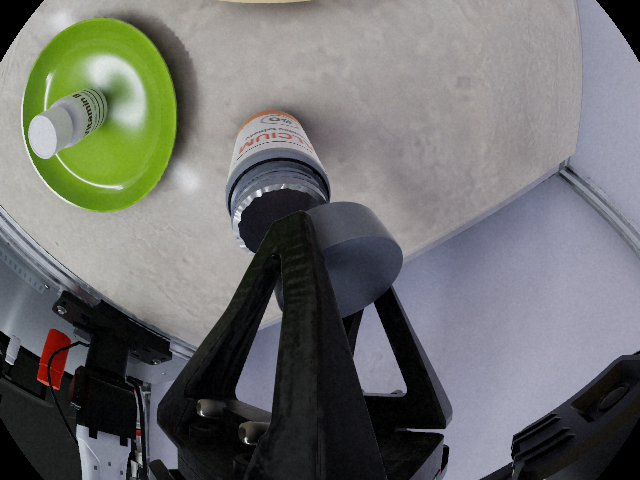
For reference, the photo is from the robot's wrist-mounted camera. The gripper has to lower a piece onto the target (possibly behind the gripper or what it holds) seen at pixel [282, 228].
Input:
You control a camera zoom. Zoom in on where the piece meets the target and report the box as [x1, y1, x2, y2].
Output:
[160, 110, 480, 430]
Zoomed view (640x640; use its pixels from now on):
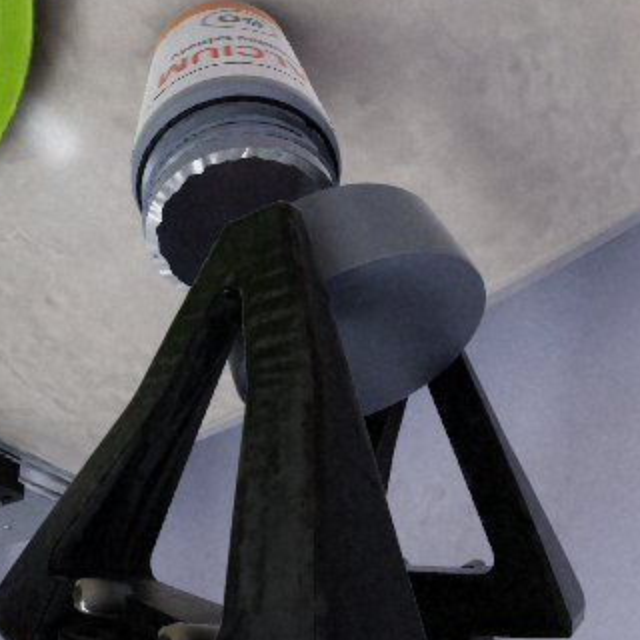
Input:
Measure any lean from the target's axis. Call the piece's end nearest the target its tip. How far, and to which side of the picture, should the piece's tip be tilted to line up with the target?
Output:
6.8° to the right
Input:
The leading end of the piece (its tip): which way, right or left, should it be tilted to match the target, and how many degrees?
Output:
Right, 6.8°
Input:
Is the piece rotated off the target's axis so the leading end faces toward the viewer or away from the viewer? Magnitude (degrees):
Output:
2.8 degrees toward
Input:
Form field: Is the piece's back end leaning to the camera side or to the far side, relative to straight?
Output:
The back end leans 2.8° to the far side.
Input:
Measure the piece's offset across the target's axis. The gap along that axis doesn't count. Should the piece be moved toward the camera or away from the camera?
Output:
toward the camera
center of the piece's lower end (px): (335, 285)
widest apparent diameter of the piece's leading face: 244 px
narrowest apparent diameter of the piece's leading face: 158 px
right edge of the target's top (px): (344, 211)
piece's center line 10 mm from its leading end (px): (353, 322)
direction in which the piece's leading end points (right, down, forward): [-0.33, -0.66, 0.68]
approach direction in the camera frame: [-0.21, -0.66, 0.72]
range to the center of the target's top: 10.2 cm
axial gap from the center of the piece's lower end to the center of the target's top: 1.04 cm
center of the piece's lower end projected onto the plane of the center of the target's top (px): (323, 252)
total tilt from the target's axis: 7.4 degrees
